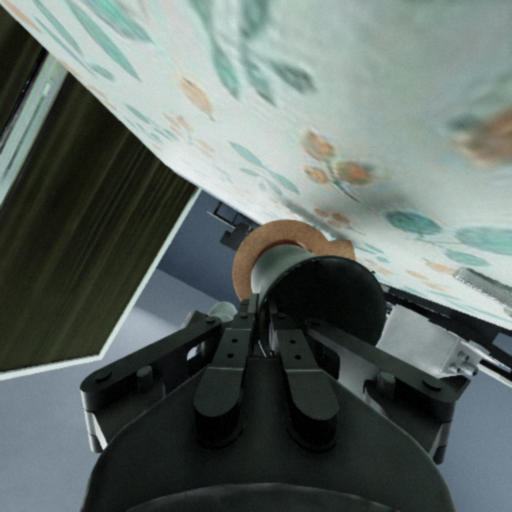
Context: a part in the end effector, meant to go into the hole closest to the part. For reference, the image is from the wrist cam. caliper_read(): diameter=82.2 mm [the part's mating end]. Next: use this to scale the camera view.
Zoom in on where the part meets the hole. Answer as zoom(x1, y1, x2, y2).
zoom(220, 210, 350, 340)
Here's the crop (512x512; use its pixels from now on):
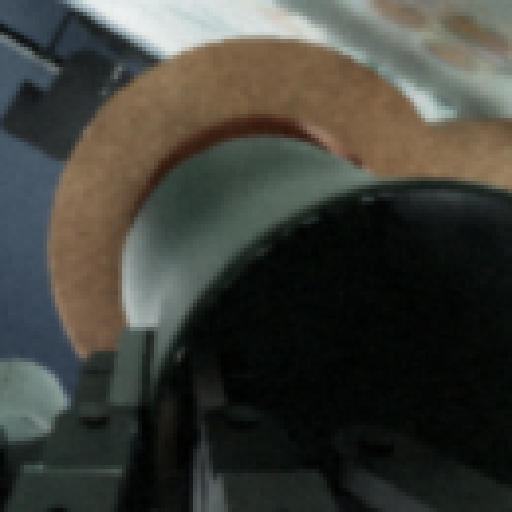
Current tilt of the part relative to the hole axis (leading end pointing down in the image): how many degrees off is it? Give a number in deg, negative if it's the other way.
-4.2
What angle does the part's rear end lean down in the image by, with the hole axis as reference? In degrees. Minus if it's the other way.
4.2
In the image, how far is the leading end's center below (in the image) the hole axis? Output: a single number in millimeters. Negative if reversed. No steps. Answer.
3.9
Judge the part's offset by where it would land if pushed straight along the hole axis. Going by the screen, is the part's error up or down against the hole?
The error is down on the screen.
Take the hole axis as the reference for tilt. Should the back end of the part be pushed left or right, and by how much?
Left, 2.8°
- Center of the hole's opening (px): (259, 249)
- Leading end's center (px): (257, 271)
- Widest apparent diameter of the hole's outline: 267 px
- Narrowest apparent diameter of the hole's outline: 257 px
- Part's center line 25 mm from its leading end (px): (283, 300)
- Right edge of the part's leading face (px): (388, 268)
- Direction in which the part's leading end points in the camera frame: [-0.11, -0.18, 0.98]
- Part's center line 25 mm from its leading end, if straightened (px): (278, 293)
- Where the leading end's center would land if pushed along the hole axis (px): (247, 261)
